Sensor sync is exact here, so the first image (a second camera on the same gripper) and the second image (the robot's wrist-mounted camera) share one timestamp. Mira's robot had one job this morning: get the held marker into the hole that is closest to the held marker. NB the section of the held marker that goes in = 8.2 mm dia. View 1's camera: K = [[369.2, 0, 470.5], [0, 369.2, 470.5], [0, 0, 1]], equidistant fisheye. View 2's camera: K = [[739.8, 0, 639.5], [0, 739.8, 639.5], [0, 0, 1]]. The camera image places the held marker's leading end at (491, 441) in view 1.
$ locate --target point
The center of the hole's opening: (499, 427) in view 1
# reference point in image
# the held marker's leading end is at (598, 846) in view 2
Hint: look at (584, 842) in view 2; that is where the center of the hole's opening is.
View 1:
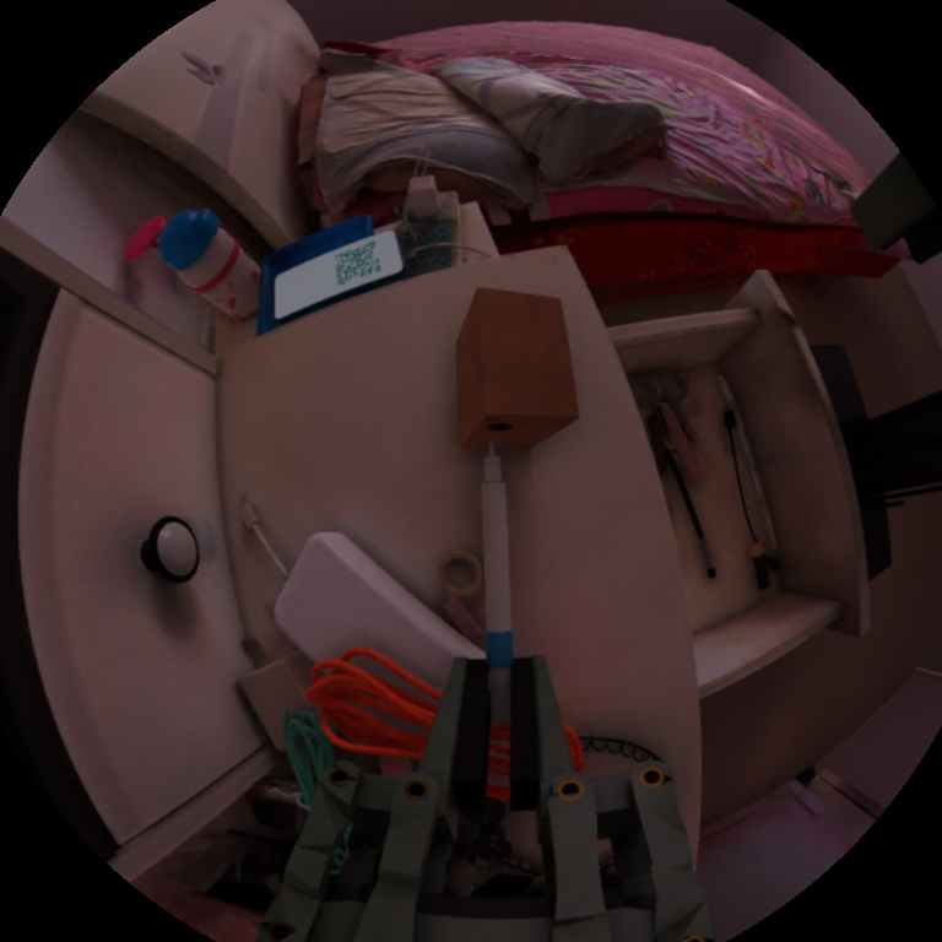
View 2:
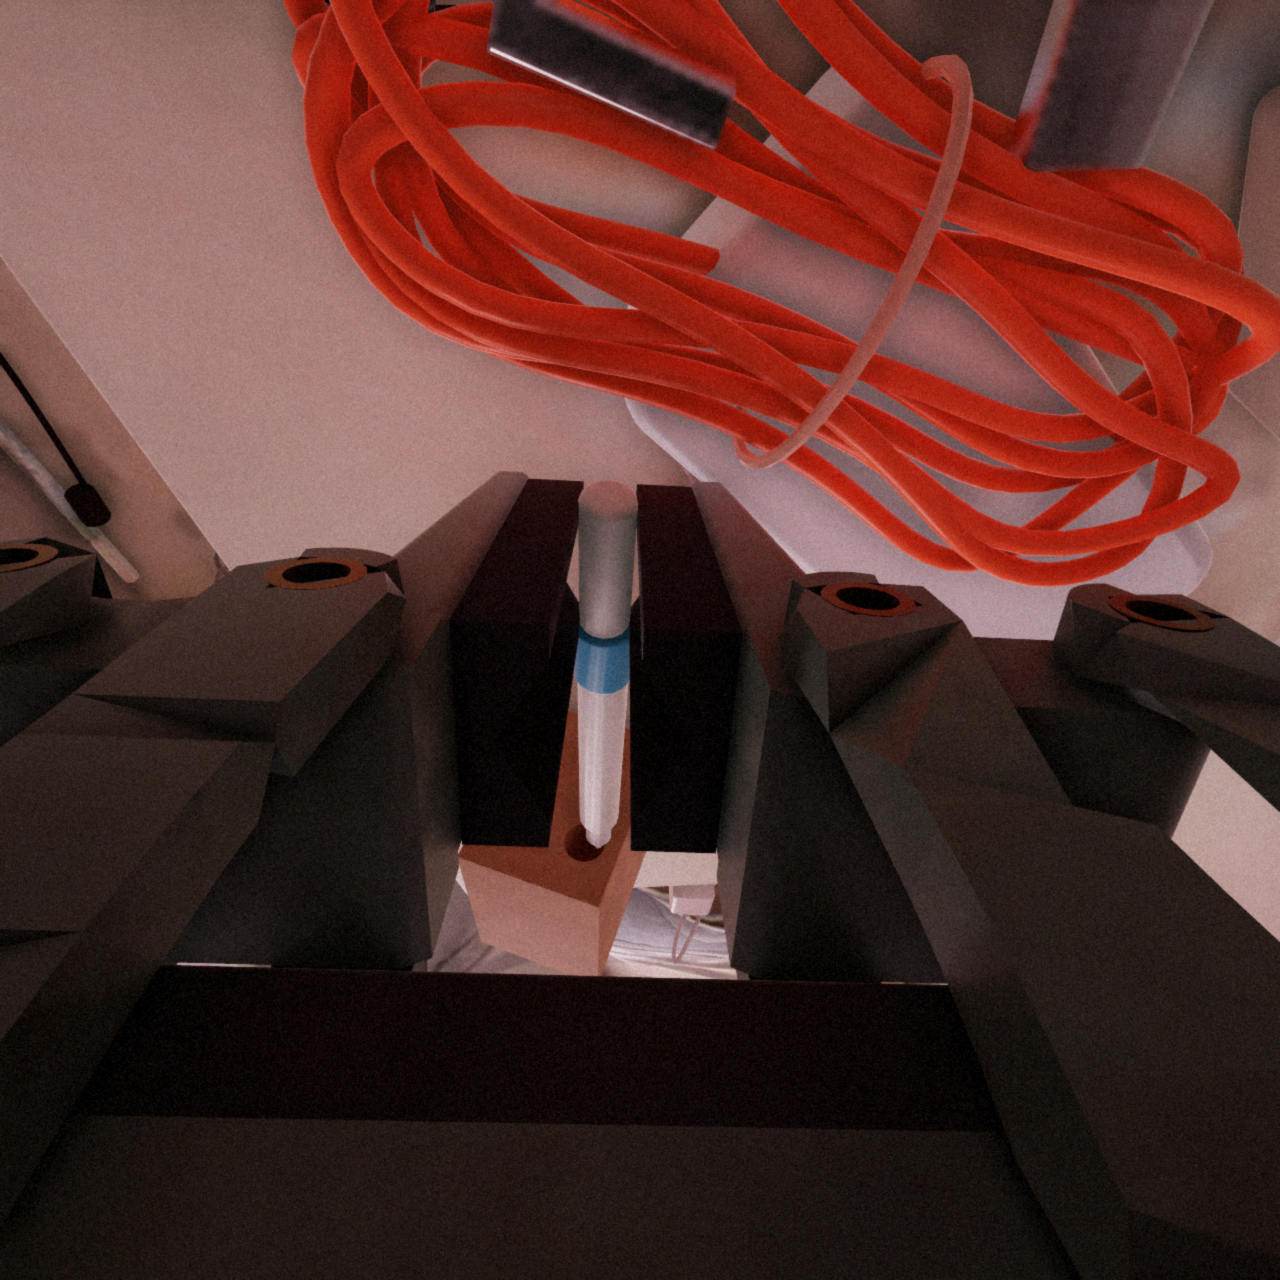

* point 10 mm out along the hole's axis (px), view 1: (501, 453)
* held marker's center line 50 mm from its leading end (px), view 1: (497, 582)
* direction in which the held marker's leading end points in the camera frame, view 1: [-0.03, -0.98, 0.22]
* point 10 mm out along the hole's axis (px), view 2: (584, 821)
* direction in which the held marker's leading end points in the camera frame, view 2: [-0.06, 0.63, 0.77]
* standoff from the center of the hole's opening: 6.0 mm
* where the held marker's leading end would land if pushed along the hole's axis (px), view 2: (598, 858)
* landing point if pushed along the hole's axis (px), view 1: (490, 425)
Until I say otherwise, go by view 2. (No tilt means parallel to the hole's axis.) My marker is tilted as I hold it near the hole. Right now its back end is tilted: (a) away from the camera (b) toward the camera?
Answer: b
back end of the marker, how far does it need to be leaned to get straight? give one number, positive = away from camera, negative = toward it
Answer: +3.5°
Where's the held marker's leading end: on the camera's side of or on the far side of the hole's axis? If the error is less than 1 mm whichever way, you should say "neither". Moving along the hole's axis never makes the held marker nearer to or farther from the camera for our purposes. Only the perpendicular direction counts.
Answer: camera's side
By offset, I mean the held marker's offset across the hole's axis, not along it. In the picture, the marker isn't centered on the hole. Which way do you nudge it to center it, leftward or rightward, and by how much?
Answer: Leftward, 3.2 mm
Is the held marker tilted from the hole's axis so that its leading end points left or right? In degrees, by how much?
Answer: left, 0.3 degrees
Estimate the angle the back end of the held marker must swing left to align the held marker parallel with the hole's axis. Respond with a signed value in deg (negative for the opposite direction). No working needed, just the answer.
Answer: 0.3
